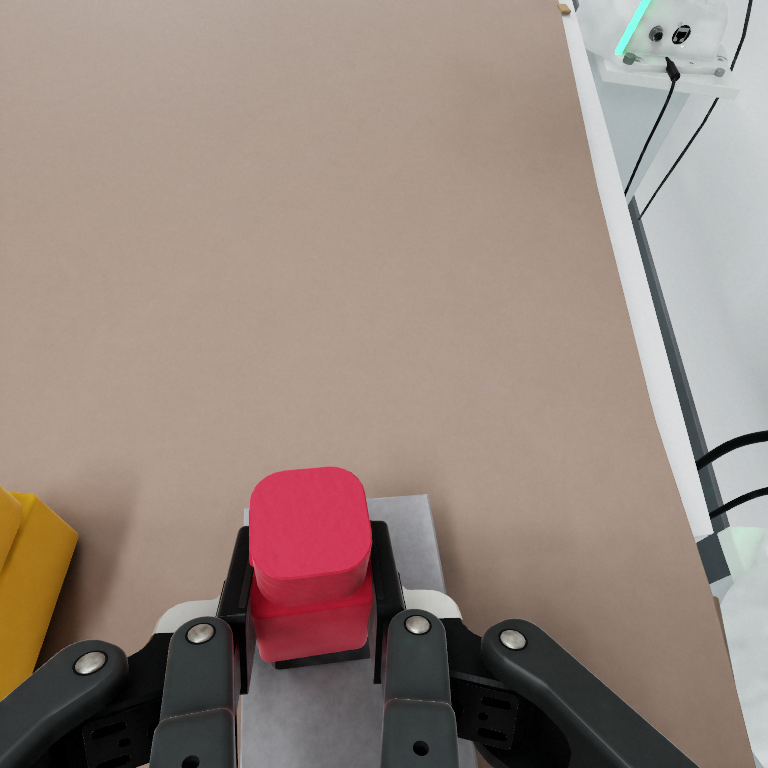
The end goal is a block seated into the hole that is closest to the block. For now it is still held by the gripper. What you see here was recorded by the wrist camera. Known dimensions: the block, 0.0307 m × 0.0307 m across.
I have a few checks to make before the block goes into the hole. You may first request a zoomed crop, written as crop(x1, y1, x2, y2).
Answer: crop(140, 470, 390, 720)
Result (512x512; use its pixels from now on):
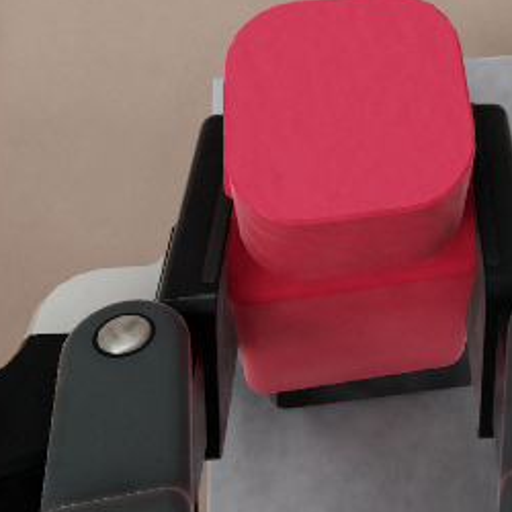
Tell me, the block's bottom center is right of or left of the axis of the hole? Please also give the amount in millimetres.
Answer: 4.1 mm left
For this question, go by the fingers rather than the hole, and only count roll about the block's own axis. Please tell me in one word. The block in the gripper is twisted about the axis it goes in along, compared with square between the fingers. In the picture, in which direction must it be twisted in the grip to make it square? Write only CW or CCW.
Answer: CW
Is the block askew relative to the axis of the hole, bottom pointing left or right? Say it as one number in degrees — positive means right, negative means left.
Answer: 0
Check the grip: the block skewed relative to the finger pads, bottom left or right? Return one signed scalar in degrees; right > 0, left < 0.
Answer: 0
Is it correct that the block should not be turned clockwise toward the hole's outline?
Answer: No
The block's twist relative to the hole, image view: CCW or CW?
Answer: CCW
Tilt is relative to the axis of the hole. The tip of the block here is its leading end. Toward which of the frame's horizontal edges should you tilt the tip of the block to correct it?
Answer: Toward the top edge
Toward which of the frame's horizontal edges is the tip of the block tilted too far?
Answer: Toward the bottom edge
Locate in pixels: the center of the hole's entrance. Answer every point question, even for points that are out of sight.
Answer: (376, 275)
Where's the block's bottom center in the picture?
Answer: (349, 269)
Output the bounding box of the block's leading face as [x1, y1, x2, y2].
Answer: [240, 157, 467, 398]
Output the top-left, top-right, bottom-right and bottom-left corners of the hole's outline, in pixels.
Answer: (263, 175), (472, 156), (498, 382), (266, 411)
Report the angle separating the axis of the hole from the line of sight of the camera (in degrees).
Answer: 12
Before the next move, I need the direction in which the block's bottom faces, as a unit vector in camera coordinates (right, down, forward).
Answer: [-0.10, 0.64, 0.76]
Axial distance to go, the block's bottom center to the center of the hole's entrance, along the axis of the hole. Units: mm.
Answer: Hard to tell from nearly end-on: probably 0 to 11 mm. A side view would help.
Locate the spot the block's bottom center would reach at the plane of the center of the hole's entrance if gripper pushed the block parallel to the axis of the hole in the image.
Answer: (349, 274)
